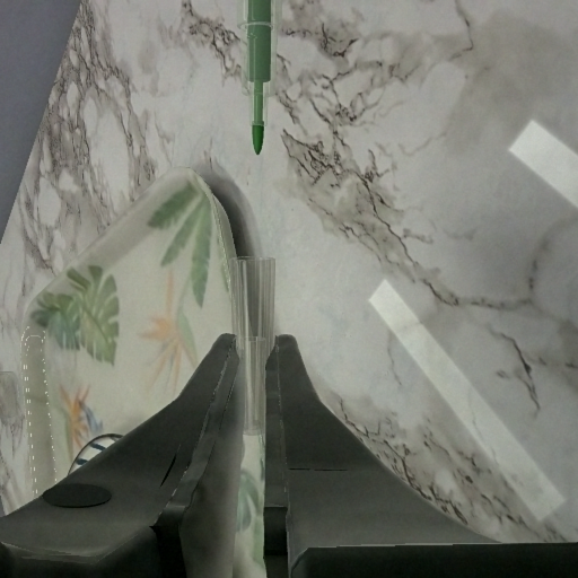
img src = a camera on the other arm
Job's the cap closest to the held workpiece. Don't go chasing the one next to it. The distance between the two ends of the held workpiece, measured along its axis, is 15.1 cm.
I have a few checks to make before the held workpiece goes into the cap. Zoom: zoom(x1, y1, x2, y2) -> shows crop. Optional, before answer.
zoom(140, 20, 420, 300)
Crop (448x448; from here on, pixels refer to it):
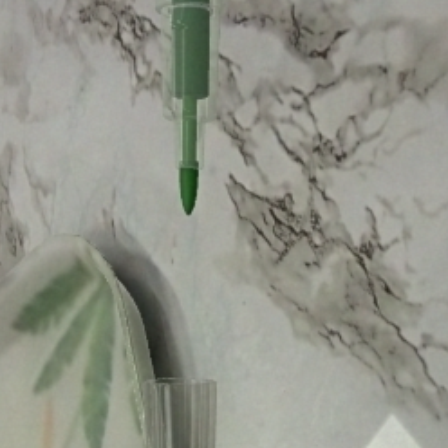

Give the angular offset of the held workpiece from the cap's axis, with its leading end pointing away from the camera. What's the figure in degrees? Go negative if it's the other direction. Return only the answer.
0

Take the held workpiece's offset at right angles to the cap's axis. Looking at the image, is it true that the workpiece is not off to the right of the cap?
No

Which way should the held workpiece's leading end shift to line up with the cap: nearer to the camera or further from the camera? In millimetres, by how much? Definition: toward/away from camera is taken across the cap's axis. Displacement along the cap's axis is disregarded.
Hard to tell from this view: probably between 3.0 mm nearer and 10.0 mm further. I'd look again from closer, or from another side.

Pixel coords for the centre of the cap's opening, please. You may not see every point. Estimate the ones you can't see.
[180, 381]

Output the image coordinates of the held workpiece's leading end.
[188, 215]

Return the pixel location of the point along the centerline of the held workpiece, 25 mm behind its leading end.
[190, 26]

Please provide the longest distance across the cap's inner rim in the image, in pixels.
59 px

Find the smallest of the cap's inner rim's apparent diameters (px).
5 px

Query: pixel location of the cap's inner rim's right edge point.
[210, 381]

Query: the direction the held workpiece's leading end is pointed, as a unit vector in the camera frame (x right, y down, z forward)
[-0.02, 0.99, 0.13]

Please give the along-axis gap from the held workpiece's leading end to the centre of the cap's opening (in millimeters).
23.2 mm

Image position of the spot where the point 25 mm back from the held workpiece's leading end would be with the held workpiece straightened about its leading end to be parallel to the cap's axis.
[188, 26]

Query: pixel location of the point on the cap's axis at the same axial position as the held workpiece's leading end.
[180, 217]

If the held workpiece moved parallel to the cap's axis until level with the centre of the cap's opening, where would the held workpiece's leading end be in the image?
[188, 383]
